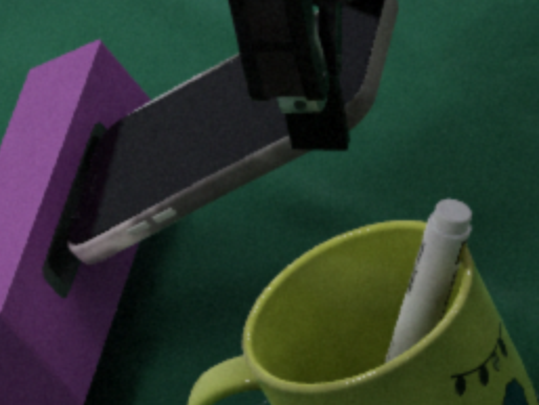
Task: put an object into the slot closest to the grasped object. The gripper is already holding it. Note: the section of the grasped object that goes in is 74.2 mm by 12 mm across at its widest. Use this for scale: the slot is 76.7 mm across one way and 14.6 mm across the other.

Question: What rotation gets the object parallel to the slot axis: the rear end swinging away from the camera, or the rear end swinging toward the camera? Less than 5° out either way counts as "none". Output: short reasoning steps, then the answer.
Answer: If it were straight, the object would be seen about 57° from end-on
It's seen about 54° from end-on
Its rear end leans 57 - 54 = 3° toward the camera, so its leading end points away from the camera
So: none
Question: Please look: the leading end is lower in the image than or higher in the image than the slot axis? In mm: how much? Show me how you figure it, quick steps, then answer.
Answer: Leading end at (89, 200), slot at (81, 209)
Gap along the axis ≈ 3.0 mm
Pushed straight in, it lands at (83, 203)
Its miss has a component of 5.4 px up in the image
Scale that way ≈ 2.63 px/mm
Offset = 5.4 / 2.63 = 2.1 mm
So: 2.1 mm higher
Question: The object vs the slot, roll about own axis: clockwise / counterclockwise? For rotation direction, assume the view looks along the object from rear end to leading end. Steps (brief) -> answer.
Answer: Across its leading end, its midline runs from (79, 191) to (99, 210)
Matched to the slot, that would run from (79, 190) to (99, 210)
So it's rolled about 2° counterclockwise
So: counterclockwise
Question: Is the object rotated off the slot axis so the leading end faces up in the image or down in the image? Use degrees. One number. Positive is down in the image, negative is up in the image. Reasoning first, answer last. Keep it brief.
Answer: Leading end at (89, 200)
50 mm back along its center line: (184, 150)
If it were straight, that would be at (191, 157)
The difference has a component of 8.9 px up in the image
At about 2.67 px/mm, that's 8.9 / 2.67 = 3.3 mm
Its rear end leans asin(3.3 / 50) = 4° that way, so its leading end points down in the image
So: 4
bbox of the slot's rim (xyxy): [50, 137, 112, 282]
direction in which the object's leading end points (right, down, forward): [-0.73, 0.39, 0.56]
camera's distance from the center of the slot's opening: 195.6 cm
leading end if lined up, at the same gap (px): (88, 207)
